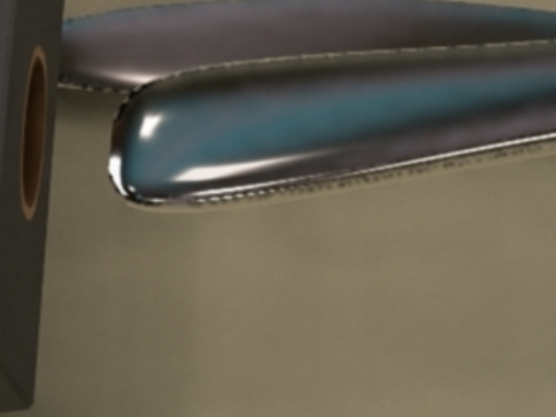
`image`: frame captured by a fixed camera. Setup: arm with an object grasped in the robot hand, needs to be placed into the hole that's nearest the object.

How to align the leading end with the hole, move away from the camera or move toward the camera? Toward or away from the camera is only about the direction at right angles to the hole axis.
Toward
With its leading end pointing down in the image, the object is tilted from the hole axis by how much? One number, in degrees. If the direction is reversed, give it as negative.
-0.8
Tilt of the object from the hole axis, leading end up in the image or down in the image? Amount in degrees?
Up, 0.8°
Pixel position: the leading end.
(112, 148)
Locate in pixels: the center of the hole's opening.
(34, 131)
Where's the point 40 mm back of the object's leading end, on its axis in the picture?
(472, 105)
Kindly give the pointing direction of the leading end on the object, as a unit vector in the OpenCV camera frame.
[-0.96, 0.12, 0.25]
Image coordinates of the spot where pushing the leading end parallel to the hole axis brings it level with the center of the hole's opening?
(47, 157)
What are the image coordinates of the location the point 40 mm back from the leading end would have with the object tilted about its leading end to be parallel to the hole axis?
(471, 100)
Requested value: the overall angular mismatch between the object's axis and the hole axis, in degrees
0.8°
